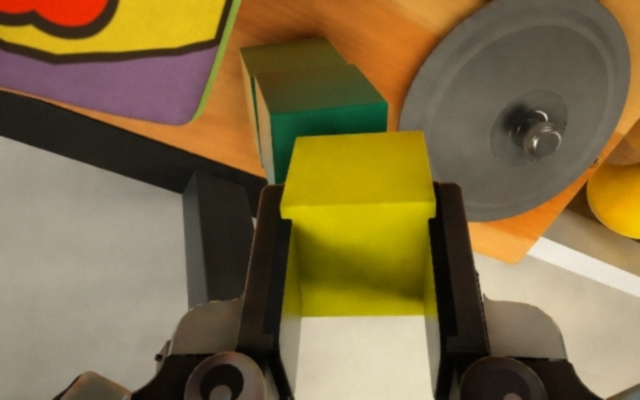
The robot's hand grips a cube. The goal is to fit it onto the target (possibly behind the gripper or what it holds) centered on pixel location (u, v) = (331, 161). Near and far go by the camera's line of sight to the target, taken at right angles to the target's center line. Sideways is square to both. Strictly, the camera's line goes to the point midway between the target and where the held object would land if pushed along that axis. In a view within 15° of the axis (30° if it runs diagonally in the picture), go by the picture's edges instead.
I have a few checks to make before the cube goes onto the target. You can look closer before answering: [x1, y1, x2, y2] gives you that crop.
[210, 30, 480, 300]
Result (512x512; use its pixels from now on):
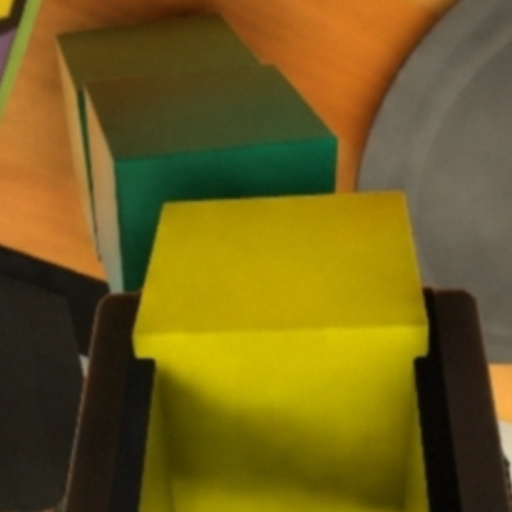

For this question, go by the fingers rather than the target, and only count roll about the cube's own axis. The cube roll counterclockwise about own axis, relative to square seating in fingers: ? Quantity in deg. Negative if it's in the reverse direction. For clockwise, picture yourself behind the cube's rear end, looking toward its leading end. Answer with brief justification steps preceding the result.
Across its leading end, its midline runs from [175, 303] to [402, 295]
Square in the fingers, that would run from [175, 301] to [402, 297]
So it's rolled about 1° counterclockwise
=> 1

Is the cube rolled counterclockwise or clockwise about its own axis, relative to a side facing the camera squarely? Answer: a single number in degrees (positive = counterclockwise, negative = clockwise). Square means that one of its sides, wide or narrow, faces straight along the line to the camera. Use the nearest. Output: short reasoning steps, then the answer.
Across its leading end, its midline runs from [175, 303] to [402, 295]
Square to the camera, that would run from [175, 297] to [401, 301]
So it's rolled about 3° counterclockwise
=> 3

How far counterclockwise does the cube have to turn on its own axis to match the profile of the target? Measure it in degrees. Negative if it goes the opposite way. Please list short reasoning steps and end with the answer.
Across its leading end, its midline runs from [175, 303] to [402, 295]
Matched to the target, that would run from [175, 295] to [401, 302]
So it's rolled about 4° counterclockwise
=> -4

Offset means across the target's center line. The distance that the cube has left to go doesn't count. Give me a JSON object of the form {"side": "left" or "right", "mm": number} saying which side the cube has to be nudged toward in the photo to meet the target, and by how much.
{"side": "left", "mm": 3.5}

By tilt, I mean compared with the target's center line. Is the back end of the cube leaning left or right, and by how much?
Left, 16°

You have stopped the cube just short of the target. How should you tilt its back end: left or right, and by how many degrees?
Right, 16°

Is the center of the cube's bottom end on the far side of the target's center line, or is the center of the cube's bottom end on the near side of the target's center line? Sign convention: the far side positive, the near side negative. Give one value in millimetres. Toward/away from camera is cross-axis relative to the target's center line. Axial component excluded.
4.2

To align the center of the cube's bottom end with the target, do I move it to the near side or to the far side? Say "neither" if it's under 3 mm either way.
near side

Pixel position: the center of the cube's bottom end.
[287, 299]

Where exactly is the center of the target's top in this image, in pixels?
[229, 249]

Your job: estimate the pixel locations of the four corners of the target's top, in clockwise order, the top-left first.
[113, 161], [341, 136], [329, 325], [126, 354]

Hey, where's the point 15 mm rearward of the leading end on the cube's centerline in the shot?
[286, 369]

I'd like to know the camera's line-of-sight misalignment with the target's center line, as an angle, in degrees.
32°

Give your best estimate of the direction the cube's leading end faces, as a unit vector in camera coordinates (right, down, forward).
[0.07, -0.56, 0.83]

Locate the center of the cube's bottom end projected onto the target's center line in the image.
[250, 289]

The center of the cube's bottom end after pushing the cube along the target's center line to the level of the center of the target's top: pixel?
[265, 259]
